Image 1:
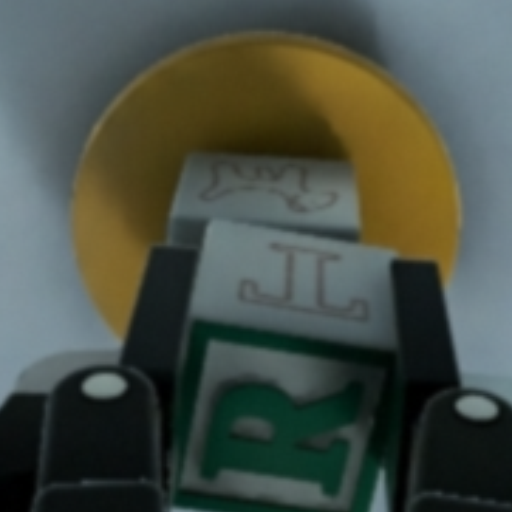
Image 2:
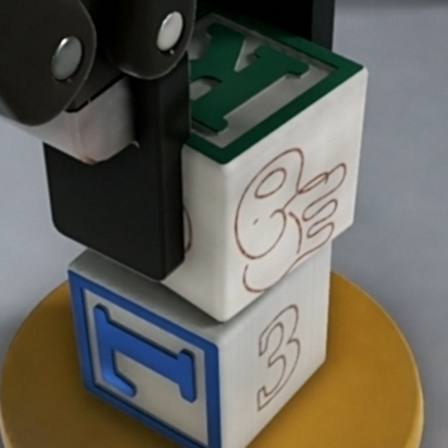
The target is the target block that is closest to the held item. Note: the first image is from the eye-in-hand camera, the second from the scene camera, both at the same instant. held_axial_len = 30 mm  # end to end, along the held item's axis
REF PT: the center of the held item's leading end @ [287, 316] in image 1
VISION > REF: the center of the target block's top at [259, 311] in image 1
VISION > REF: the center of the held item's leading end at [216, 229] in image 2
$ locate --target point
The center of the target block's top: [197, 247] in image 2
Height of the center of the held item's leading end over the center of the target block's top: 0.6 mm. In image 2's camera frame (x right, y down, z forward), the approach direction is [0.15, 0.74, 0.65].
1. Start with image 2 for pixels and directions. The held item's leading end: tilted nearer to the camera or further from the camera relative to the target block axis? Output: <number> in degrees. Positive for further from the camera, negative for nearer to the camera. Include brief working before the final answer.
Leading end at [216, 229]
30 mm back along its center line: [216, 75]
If it were straight, that would be at [212, 73]
The difference has a component of 2.2 px nearer to the camera
At about 4.0 px/mm, that's 2.2 / 4.0 = 0.6 mm
Its rear end leans asin(0.6 / 30) = 1° that way, so its leading end points further from the camera
Answer: 1
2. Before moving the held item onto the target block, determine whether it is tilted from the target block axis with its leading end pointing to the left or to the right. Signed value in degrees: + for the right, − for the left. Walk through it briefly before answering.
Leading end at [216, 229]
30 mm back along its center line: [216, 75]
If it were straight, that would be at [212, 73]
The difference has a component of 4.5 px to the right
At about 7.15 px/mm, that's 4.5 / 7.15 = 0.6 mm
Its rear end leans asin(0.6 / 30) = 1° that way, so its leading end points to the left
Answer: -1
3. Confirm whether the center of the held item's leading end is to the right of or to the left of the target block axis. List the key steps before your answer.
Leading end at [216, 229], target block at [197, 247]
Gap along the axis ≈ 0.6 mm
Pushed straight on, it lands at [216, 232]
Its miss has a component of 19.3 px to the right
Scale that way ≈ 6.43 px/mm
Offset = 19.3 / 6.43 = 3.0 mm
Answer: Right
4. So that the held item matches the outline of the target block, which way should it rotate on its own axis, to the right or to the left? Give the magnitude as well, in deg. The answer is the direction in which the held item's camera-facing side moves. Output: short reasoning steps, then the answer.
Across its leading end, its midline runs from [148, 188] to [291, 275]
Matched to the target block, that would run from [140, 194] to [299, 268]
So it's rolled about 7° to the left
Answer: Right, 7°
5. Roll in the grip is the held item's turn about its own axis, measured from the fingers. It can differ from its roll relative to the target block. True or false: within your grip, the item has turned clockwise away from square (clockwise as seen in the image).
True
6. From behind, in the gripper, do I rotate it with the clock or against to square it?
against
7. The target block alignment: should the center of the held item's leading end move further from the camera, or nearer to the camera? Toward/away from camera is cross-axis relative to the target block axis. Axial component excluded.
Nearer
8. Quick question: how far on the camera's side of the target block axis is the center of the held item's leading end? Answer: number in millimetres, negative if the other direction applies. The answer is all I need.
-3.3
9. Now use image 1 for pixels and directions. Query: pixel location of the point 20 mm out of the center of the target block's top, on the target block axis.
[253, 378]
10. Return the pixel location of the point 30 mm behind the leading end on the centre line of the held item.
[281, 430]
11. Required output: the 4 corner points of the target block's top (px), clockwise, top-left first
[167, 217], [362, 228], [346, 400], [158, 391]
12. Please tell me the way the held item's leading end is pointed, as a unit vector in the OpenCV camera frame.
[-0.06, -0.28, 0.96]
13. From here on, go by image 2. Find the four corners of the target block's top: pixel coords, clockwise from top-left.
[62, 264], [178, 164], [335, 229], [220, 345]
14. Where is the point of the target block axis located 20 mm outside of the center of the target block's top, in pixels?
[193, 147]
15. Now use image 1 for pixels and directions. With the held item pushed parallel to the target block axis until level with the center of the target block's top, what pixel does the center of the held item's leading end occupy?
[287, 314]
